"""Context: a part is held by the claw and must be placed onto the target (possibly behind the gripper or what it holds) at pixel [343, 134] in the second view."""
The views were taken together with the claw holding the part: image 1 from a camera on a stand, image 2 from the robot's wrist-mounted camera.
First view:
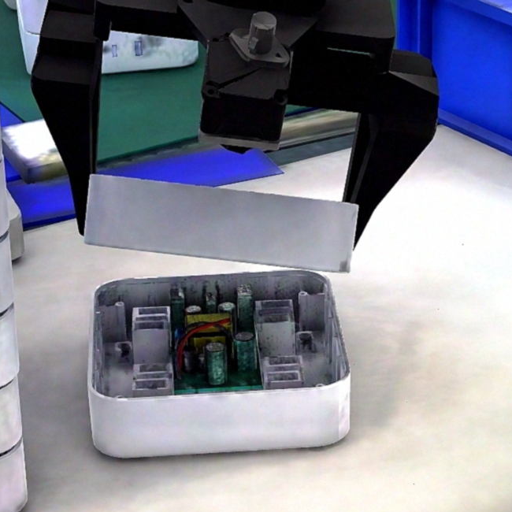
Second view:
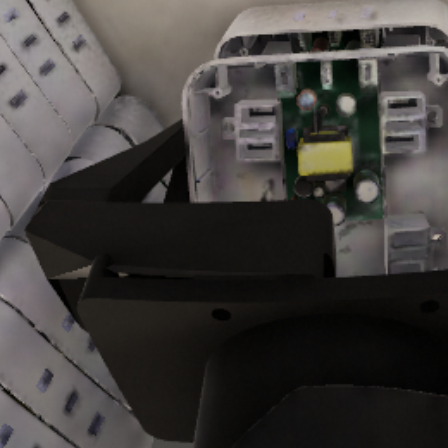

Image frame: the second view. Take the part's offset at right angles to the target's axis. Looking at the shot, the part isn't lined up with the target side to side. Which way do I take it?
Left
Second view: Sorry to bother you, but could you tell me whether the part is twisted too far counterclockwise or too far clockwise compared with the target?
Clockwise
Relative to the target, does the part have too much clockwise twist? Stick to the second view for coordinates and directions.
Yes.
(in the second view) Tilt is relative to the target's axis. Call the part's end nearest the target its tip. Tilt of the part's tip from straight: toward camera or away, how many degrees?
Away, 27°
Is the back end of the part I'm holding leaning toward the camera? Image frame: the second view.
Yes.
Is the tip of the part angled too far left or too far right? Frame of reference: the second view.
Too far left
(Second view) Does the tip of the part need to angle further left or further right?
Further right
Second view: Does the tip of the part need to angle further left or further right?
Further right
